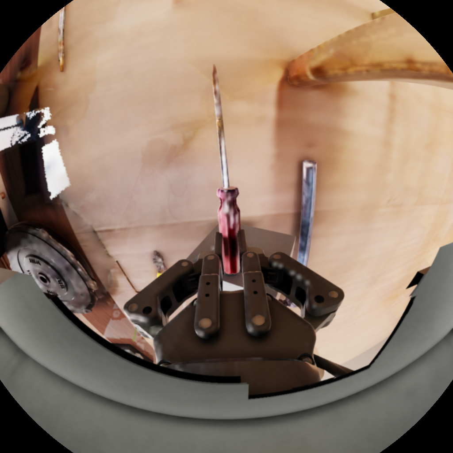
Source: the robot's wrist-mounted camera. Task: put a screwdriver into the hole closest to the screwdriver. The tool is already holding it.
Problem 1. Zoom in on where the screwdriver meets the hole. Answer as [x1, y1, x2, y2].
[170, 200, 290, 320]
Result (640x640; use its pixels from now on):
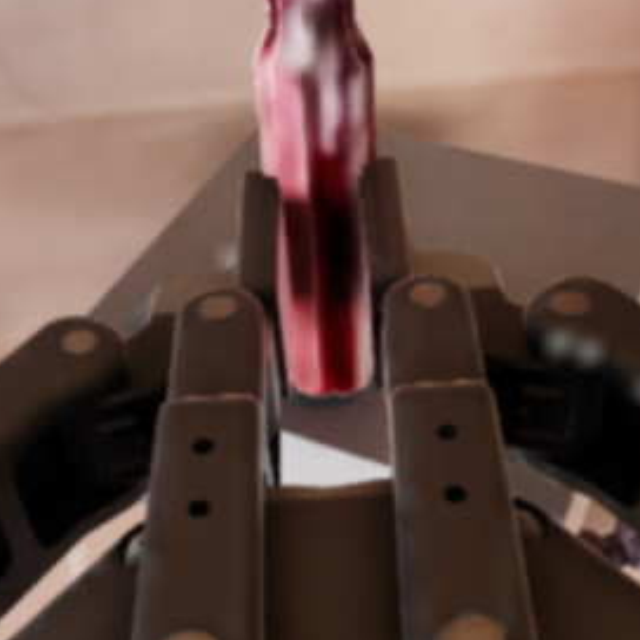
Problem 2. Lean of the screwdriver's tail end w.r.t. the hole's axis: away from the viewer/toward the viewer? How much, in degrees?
Away, 11 deg
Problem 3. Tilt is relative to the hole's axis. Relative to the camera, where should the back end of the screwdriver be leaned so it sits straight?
Toward the camera
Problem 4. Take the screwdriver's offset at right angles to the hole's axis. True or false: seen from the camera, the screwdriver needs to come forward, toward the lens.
False
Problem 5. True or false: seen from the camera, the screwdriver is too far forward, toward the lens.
True
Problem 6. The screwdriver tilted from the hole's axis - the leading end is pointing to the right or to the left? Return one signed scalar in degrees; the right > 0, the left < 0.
-1
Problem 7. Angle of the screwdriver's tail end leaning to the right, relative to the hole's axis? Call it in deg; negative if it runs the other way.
+1
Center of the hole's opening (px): (321, 366)
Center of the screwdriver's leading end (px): (330, 375)
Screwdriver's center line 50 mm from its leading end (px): (315, 135)
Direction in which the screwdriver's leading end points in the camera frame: [0.07, 0.92, 0.39]
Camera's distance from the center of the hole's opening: 20.0 cm
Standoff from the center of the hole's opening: 3.0 mm
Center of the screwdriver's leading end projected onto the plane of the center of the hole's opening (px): (331, 385)
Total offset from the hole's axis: 5.6 mm
